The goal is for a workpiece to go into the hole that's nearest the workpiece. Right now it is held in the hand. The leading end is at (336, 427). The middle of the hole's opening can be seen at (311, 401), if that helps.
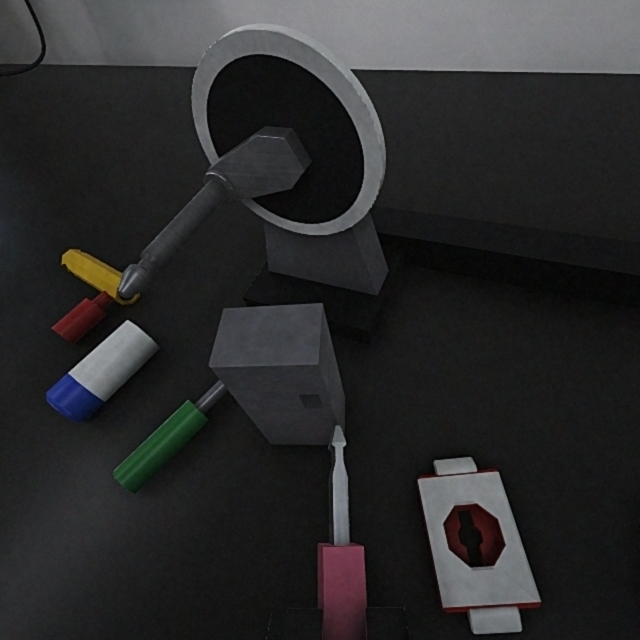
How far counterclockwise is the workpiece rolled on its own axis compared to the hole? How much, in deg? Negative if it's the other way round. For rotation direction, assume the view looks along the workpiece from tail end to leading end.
-15.0
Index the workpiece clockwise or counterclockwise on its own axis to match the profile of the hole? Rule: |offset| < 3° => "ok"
counterclockwise
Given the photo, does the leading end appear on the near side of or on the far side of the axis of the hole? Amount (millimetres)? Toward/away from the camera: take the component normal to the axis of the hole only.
near side, 0.8 mm
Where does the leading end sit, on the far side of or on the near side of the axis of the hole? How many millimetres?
near side, 0.8 mm
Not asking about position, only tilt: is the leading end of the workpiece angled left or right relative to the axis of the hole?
left
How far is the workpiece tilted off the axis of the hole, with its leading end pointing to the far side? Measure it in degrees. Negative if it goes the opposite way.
-8.0
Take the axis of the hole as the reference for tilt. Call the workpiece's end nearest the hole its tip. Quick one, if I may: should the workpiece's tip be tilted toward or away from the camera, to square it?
Away
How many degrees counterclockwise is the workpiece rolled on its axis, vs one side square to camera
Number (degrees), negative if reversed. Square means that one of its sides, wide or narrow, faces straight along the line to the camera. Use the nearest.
-8.4
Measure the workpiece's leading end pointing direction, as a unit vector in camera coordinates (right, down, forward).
[0.00, -0.88, 0.47]
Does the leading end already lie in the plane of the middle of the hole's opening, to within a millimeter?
no
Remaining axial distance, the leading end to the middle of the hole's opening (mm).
9.4 mm
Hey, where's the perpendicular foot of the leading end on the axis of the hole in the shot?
(309, 426)
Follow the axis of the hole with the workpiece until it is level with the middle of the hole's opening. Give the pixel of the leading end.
(337, 402)
